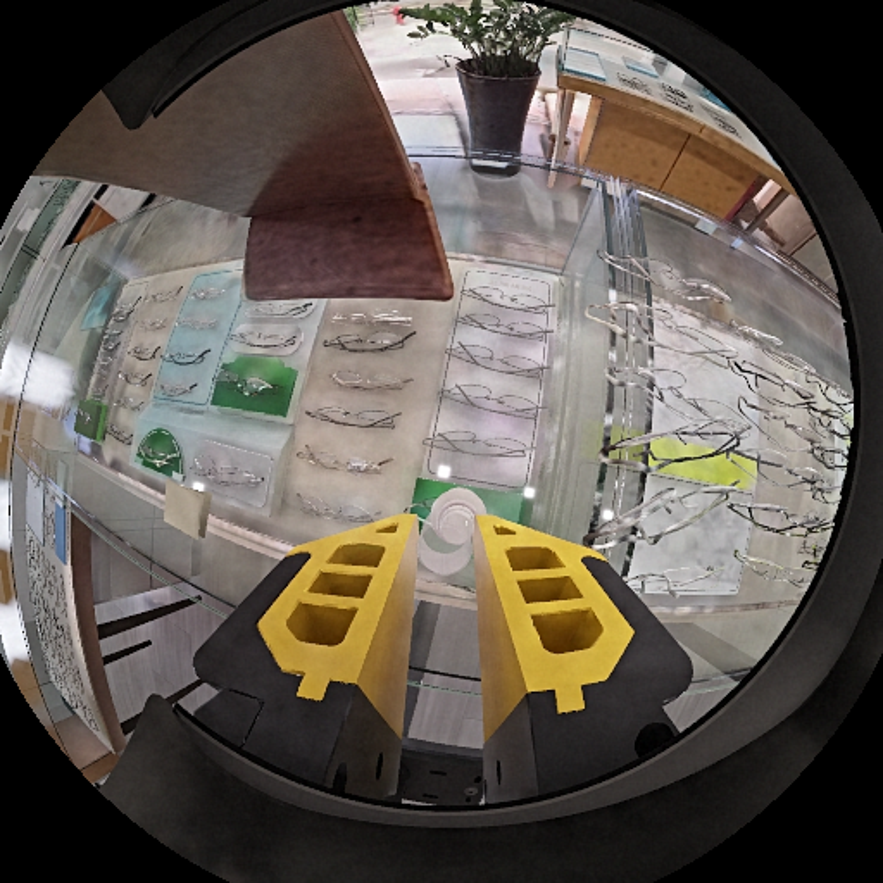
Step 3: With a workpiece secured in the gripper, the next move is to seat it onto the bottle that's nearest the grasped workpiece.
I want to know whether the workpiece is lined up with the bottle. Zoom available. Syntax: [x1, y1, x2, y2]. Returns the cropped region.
[370, 410, 550, 590]
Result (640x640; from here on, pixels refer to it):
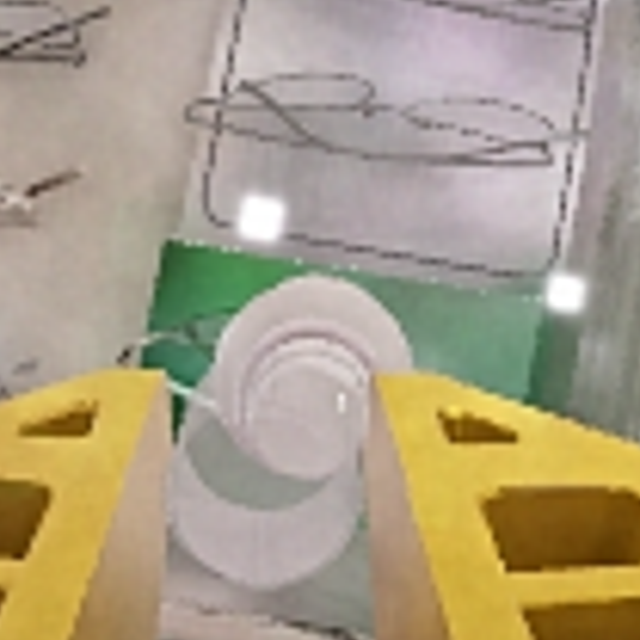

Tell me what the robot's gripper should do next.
Tilt the workpiece's rear end 3° to the left and 5° toward the top of the picture, pivoting on its leading end. Shift the workpiece 4 mm to the right. Then slide it straight on.
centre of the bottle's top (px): [307, 423]
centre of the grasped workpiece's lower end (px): [265, 431]
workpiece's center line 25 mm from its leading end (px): [262, 501]
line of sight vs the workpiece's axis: 13°
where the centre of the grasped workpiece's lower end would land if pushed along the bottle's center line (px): [270, 422]
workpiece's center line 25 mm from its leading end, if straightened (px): [244, 474]
